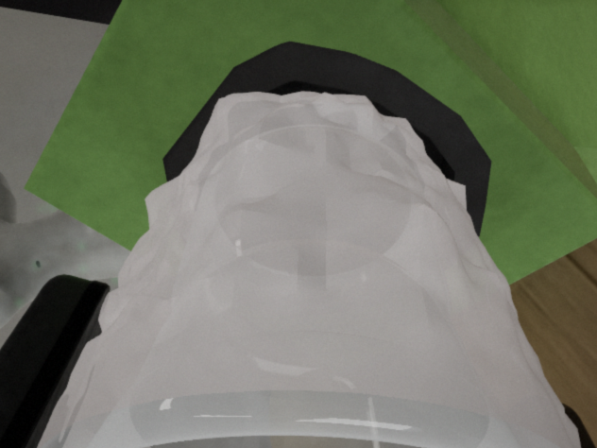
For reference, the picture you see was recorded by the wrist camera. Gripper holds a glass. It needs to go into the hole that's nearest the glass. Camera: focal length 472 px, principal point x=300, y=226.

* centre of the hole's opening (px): x=312, y=215
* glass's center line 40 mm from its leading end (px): x=288, y=404
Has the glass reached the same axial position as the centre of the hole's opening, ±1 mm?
no
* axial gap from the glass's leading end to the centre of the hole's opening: 9.6 mm
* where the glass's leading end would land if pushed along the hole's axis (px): x=304, y=182
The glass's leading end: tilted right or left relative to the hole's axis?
left
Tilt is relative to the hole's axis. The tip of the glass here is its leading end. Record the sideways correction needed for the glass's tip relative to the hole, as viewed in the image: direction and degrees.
Right, 5°
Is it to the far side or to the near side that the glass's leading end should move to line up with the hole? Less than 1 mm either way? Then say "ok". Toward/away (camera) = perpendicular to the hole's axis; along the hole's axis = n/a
far side
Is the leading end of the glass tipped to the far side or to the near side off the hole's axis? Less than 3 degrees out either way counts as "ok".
ok
